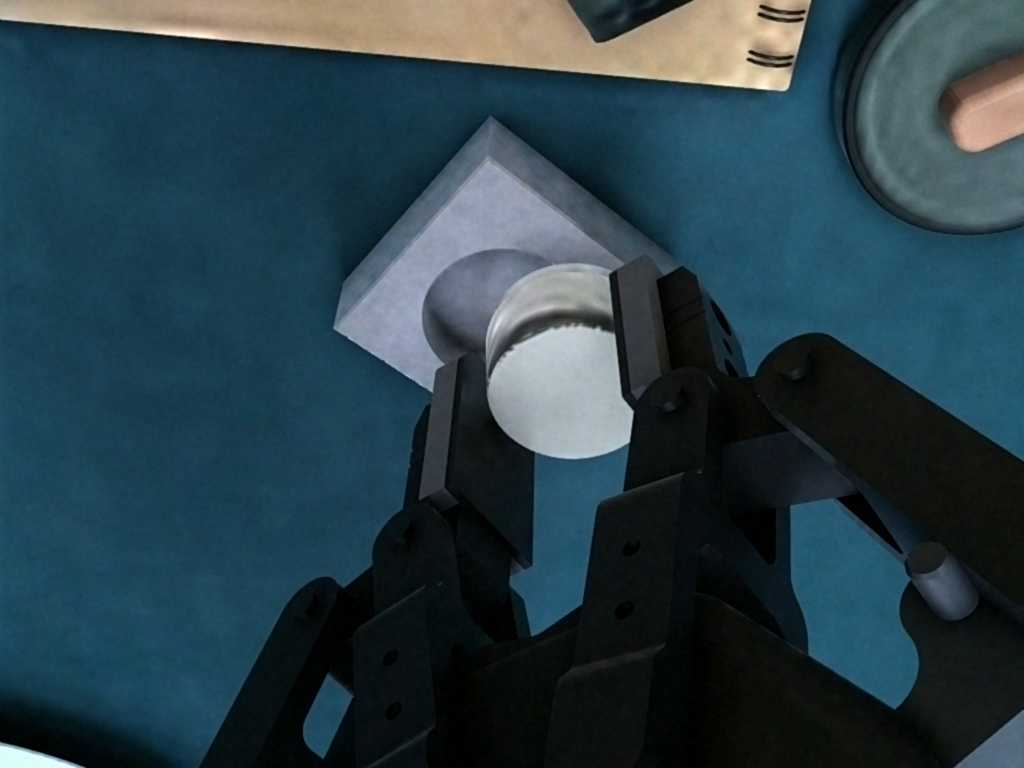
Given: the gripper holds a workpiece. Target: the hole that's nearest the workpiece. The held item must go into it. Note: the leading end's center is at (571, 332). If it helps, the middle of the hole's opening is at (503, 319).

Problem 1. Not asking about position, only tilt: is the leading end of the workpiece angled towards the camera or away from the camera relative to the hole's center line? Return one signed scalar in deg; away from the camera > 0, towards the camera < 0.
-0.4

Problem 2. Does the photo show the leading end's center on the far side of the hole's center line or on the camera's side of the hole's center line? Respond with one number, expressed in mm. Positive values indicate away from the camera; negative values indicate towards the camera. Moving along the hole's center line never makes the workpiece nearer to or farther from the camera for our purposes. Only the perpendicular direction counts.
-10.9

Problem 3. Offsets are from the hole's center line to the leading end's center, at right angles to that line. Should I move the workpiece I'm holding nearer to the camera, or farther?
I should move it farther.

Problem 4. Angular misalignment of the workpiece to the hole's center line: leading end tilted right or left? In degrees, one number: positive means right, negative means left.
+0.6

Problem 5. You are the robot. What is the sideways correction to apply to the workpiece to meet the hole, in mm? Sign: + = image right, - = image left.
-13.1 mm

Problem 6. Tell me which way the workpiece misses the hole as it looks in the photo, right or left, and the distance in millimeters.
Right, 13.1 millimeters

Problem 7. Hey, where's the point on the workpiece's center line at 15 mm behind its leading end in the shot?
(573, 381)

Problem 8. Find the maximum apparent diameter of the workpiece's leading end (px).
164 px

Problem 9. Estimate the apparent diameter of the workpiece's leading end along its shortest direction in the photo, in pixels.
134 px

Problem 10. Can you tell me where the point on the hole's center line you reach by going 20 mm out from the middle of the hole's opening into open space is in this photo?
(502, 378)

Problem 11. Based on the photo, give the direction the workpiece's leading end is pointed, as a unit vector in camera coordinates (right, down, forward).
[0.02, -0.60, 0.80]

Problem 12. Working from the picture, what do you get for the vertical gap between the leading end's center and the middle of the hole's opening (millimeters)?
21.0 mm

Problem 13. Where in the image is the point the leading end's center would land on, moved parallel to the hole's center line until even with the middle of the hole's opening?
(568, 272)

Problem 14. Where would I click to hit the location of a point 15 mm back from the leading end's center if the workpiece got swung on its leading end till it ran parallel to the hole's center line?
(574, 380)

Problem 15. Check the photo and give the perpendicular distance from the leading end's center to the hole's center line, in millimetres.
17.0 mm
